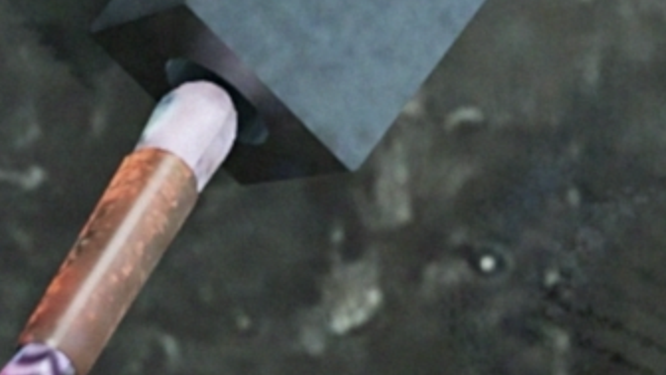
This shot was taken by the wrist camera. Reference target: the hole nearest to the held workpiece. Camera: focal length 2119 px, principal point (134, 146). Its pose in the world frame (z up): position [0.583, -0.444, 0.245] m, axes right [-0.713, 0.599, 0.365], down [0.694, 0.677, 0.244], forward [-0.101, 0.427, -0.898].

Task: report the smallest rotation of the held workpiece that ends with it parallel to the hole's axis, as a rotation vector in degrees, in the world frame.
[-2, 24, 7]
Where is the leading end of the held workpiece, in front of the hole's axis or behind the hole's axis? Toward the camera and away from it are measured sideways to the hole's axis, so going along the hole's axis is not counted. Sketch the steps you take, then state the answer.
Leading end at (213, 95), hole at (216, 101)
Gap along the axis ≈ 0.8 mm
Pushed straight in, it lands at (217, 90)
Its miss has a component of 9.9 px toward the viewer
Scale that way ≈ 3.2 px/mm
Offset = 9.9 / 3.2 = 3.1 mm
So: In front
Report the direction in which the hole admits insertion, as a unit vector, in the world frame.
[-0.96, 0.00, -0.26]
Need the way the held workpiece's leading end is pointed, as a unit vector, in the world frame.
[-0.76, 0.12, -0.63]
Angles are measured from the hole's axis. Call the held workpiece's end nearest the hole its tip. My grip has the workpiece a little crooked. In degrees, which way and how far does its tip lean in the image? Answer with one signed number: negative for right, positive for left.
5°
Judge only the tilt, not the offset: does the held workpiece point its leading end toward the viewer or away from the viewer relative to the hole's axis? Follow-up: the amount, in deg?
Away, 25°
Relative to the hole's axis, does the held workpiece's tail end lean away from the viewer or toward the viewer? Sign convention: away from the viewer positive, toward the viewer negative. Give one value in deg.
-25
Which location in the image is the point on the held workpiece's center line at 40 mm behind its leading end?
(73, 323)
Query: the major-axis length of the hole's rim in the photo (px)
125 px
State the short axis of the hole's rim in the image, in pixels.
46 px
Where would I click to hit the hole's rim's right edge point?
(265, 141)
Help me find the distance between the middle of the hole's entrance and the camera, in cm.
24.9 cm
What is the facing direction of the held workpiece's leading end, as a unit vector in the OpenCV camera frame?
[0.39, -0.60, 0.70]
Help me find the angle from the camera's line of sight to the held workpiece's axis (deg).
43°
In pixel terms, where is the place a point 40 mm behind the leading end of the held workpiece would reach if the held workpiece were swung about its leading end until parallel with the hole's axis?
(1, 360)
